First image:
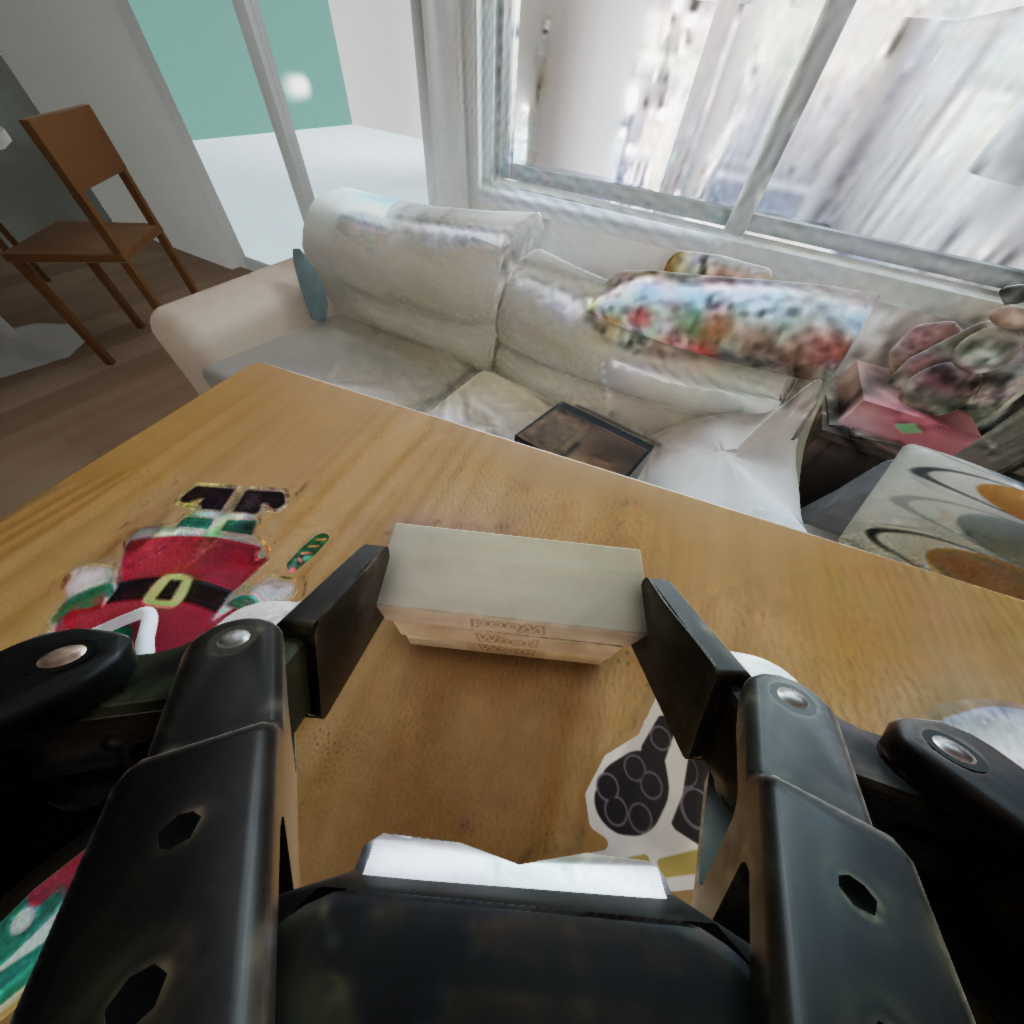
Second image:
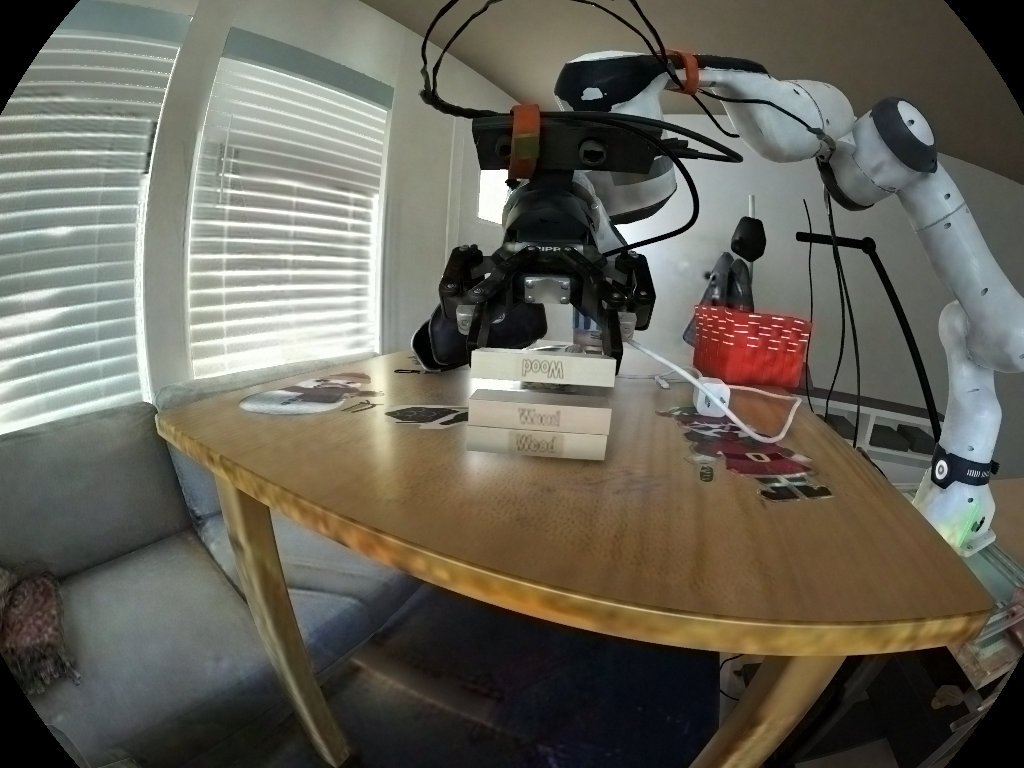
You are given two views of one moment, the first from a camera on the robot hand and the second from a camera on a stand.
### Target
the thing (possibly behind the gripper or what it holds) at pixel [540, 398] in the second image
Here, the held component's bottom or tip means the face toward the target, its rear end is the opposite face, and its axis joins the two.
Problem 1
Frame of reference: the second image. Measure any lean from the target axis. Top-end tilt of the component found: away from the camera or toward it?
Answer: The top end is tilted 3.7° away from the camera.
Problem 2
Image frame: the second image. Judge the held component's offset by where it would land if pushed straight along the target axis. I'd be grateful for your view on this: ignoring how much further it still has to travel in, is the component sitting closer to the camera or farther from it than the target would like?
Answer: farther
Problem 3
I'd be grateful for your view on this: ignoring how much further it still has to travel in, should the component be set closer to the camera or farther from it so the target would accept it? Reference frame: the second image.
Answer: closer
